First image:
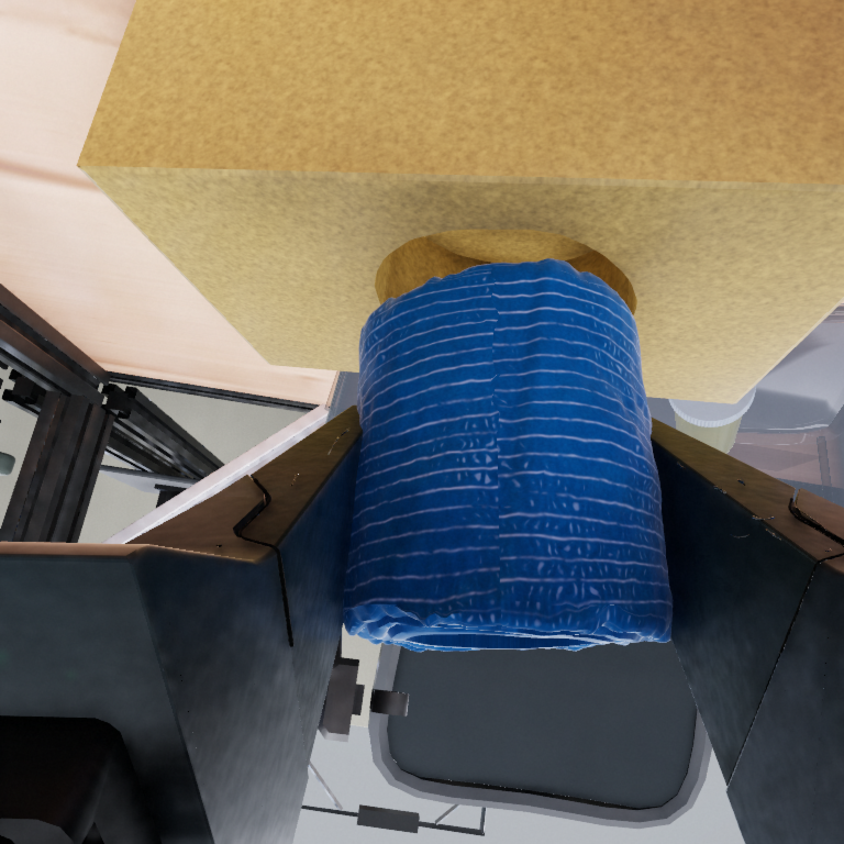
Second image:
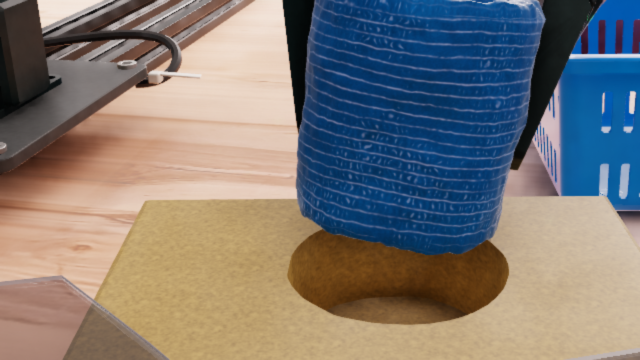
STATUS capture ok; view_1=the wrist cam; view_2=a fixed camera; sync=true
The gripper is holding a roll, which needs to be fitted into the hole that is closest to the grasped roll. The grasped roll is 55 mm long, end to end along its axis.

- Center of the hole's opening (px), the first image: [499, 303]
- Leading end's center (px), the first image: [493, 332]
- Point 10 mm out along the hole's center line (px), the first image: [494, 349]
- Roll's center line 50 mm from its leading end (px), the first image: [500, 612]
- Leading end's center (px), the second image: [395, 216]
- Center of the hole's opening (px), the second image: [396, 263]
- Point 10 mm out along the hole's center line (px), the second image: [396, 225]
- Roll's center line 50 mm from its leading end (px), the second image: [426, 3]
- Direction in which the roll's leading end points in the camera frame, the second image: [-0.11, 0.94, 0.32]
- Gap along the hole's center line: 9.2 mm
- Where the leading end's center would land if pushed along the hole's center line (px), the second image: [395, 250]
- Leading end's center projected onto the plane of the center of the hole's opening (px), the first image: [499, 287]

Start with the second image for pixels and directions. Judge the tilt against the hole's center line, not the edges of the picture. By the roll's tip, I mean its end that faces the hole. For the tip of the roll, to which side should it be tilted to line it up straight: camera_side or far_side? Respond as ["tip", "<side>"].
["tip", "far_side"]

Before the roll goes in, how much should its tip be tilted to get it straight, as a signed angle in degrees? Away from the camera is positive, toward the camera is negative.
+6°

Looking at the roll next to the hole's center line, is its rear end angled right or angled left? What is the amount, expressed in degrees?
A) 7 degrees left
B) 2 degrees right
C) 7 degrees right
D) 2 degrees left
C

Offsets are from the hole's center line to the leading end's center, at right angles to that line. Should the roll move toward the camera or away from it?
toward

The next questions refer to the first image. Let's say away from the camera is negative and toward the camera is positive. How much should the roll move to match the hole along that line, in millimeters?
-6.1 mm

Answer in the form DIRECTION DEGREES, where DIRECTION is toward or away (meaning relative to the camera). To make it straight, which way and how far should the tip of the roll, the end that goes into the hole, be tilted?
toward 6
